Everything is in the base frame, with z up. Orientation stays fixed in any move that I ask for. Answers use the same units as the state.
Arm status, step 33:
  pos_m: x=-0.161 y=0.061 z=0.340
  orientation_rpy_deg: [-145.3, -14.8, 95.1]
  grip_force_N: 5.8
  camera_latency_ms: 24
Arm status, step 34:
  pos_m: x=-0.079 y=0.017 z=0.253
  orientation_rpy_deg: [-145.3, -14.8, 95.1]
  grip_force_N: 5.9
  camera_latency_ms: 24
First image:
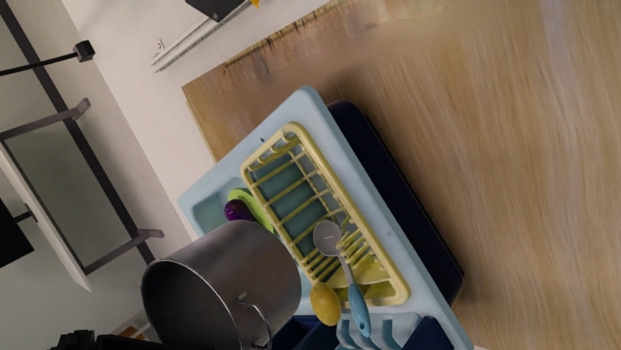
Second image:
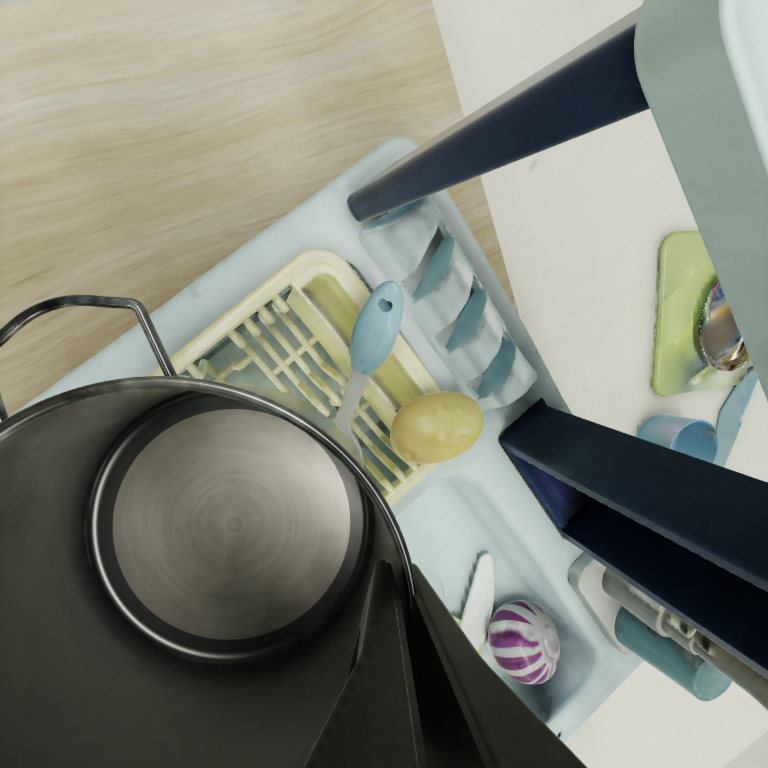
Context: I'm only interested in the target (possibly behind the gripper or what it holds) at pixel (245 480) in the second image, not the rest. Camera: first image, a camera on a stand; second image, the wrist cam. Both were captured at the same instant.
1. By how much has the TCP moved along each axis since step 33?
x=0.082 y=-0.044 z=-0.087
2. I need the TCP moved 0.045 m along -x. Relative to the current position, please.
x=-0.045 y=0.000 z=0.000
